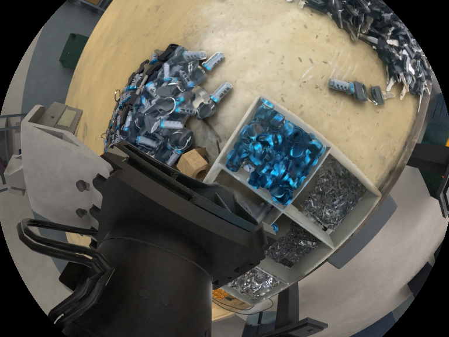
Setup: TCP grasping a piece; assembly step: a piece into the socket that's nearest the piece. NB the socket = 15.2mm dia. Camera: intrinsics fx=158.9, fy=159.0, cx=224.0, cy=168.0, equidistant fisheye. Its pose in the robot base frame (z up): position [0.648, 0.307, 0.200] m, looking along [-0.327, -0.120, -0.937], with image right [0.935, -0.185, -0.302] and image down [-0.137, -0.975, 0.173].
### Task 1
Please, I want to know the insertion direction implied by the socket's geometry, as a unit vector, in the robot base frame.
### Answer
[-0.65, 0.71, -0.28]

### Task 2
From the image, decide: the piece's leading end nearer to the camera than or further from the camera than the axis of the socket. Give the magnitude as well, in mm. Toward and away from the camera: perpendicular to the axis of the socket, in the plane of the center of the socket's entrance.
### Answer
Can't tell exactly from this view: somewhere between 12.0 mm nearer and 0.0 mm. I'd look again from closer, or from another side.
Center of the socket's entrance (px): [200, 174]
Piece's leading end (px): [212, 185]
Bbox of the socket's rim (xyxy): [195, 169, 206, 179]
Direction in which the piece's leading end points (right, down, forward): [-0.66, -0.67, 0.35]
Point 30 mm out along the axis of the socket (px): [217, 193]
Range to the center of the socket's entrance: 18.4 cm
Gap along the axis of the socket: 19.9 mm
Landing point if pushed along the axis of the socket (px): [201, 172]
